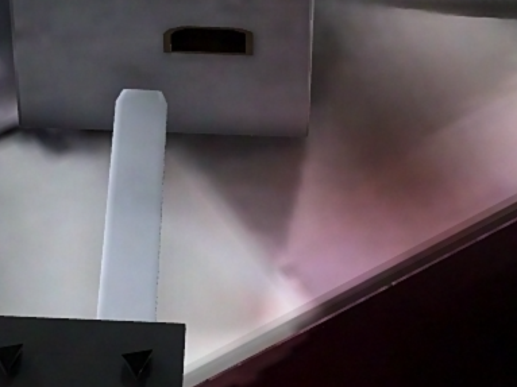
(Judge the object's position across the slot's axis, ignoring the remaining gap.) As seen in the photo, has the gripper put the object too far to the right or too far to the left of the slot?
It has put it too far to the left.
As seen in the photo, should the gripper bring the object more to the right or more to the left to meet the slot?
It should bring it more to the right.
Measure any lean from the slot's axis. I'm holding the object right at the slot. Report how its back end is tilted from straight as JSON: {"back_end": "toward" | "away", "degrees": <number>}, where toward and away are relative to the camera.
{"back_end": "away", "degrees": 16}
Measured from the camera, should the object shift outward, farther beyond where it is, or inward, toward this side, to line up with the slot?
Inward
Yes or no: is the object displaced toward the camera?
No
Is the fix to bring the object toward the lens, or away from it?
Toward the lens, 3 mm.
